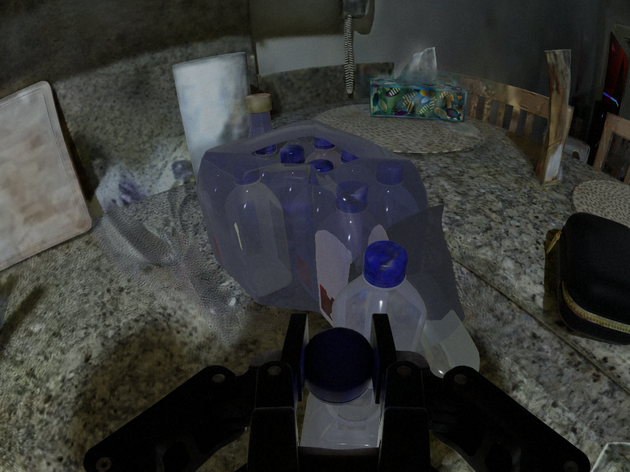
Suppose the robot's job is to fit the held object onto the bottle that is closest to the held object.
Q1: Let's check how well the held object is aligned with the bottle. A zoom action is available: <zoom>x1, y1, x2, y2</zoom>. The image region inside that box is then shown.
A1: <zoom>250, 300, 410, 460</zoom>
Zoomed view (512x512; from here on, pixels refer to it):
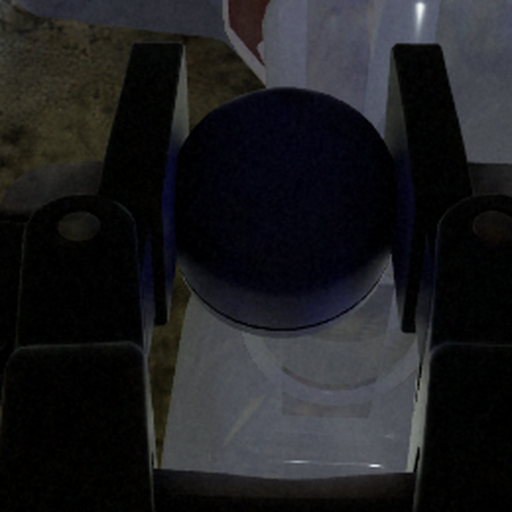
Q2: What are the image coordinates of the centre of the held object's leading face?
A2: (283, 238)
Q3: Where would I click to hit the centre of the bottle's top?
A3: (344, 263)
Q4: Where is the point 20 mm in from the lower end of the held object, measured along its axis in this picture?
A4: (283, 176)
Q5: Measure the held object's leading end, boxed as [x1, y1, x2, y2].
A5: [176, 145, 391, 339]
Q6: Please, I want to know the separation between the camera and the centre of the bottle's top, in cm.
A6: 15.6 cm
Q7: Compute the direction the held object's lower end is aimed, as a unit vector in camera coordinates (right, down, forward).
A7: [0.06, 0.75, 0.66]
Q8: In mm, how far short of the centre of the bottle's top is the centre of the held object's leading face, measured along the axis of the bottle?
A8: 7 mm
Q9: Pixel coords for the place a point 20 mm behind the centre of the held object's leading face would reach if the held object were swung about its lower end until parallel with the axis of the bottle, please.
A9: (283, 162)
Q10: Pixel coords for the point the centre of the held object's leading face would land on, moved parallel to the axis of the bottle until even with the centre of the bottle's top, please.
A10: (283, 260)
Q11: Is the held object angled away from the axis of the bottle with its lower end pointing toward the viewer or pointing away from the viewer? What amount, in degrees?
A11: Away, 6°
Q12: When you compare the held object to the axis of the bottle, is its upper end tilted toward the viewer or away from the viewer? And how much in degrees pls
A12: Toward, 6°
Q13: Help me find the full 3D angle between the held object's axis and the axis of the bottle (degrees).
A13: 6°
